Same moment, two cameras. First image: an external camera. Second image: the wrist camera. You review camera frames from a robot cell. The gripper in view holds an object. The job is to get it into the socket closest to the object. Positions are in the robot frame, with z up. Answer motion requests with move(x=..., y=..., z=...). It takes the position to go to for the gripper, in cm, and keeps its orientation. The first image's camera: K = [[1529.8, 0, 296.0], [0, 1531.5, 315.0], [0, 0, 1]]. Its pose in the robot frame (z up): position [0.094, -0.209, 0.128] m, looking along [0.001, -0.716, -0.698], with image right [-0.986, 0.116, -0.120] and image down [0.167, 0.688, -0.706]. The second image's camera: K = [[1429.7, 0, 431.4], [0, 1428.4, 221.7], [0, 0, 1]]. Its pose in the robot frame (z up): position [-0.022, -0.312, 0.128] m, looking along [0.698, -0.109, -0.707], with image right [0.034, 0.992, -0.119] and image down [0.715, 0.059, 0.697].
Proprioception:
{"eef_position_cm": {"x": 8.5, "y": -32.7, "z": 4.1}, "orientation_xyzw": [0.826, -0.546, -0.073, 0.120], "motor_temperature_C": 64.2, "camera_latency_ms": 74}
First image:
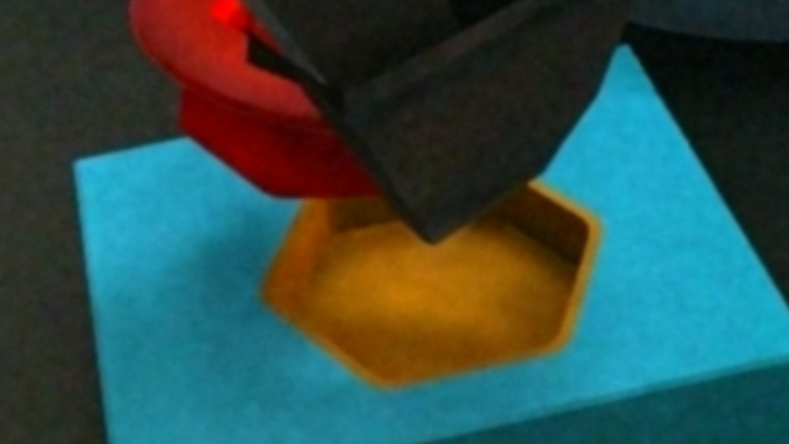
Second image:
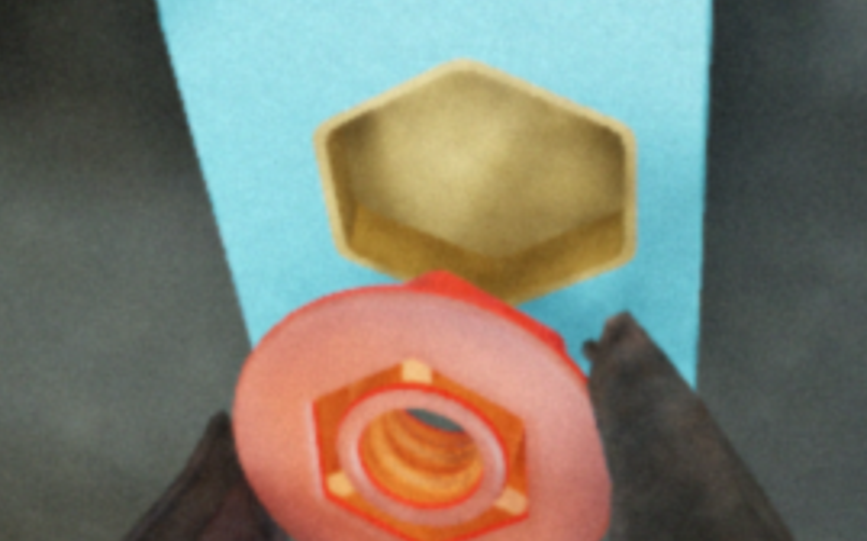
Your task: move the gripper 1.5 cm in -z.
move(x=8.5, y=-32.7, z=2.6)
